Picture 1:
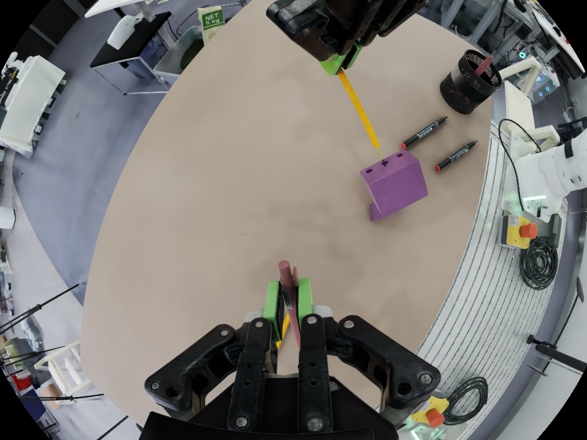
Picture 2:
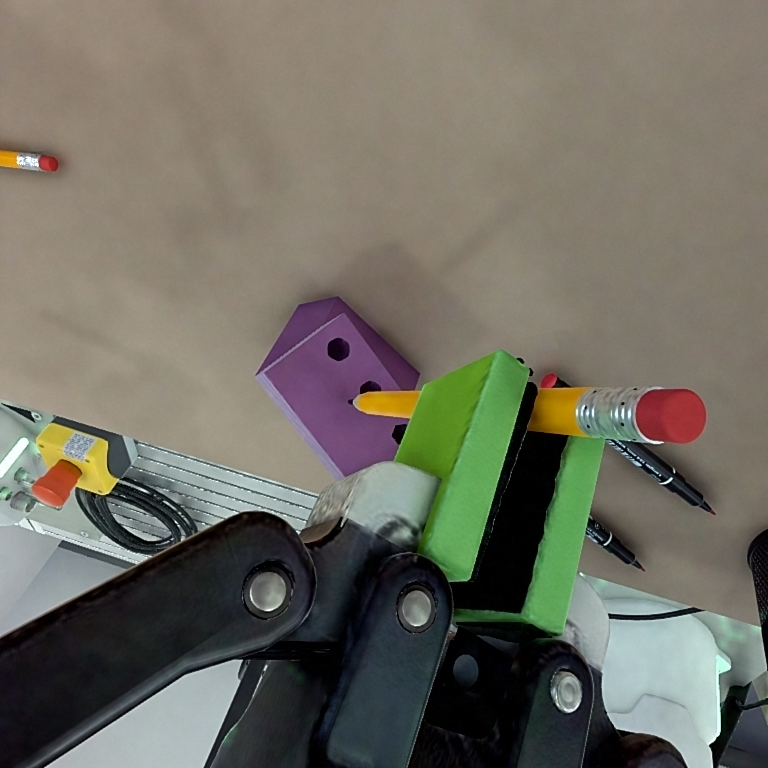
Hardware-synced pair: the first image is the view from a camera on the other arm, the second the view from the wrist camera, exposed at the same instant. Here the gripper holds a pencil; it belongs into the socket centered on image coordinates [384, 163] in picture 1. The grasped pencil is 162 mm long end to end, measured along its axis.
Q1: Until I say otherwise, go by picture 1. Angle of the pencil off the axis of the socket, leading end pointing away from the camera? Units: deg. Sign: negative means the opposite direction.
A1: -1

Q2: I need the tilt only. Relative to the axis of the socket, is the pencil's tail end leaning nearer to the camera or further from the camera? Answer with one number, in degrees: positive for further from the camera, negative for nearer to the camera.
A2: 1

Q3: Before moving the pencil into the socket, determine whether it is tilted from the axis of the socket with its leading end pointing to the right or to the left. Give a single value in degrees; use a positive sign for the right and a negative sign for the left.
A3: -1

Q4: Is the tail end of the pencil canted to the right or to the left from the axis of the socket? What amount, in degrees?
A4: Right, 1 degree

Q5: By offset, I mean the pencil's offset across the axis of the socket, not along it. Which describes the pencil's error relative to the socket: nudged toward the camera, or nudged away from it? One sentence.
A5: It's nudged toward the camera.

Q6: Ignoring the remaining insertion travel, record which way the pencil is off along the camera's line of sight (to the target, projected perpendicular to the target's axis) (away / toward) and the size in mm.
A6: Toward, 9.1 mm
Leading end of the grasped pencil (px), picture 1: (385, 166)
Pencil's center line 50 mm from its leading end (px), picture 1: (368, 126)
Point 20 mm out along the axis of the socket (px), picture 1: (378, 148)
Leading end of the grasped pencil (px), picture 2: (349, 401)
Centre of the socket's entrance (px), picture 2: (370, 392)
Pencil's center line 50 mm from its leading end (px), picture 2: (390, 403)
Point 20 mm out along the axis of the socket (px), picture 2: (385, 392)
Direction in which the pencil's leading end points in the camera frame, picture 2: [-0.30, 0.02, 0.95]
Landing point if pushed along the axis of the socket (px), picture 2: (349, 401)
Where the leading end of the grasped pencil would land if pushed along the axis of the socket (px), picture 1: (385, 166)

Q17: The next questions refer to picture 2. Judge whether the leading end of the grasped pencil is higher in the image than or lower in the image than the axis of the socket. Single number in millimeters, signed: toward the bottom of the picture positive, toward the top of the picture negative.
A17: 3.6
